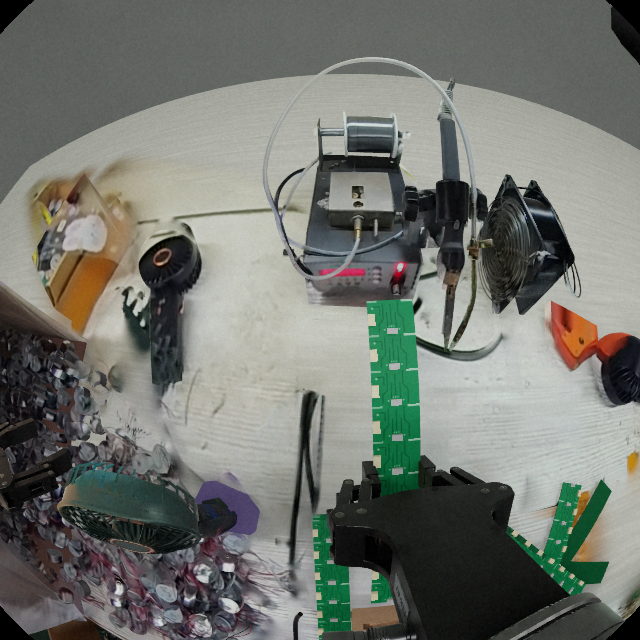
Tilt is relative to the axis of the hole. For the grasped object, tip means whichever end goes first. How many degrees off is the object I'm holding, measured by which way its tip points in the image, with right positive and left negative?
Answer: -2°
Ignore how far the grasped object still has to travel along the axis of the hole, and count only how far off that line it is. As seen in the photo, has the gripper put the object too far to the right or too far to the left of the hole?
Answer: It has put it too far to the right.
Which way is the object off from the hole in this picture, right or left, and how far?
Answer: Right, 4 mm
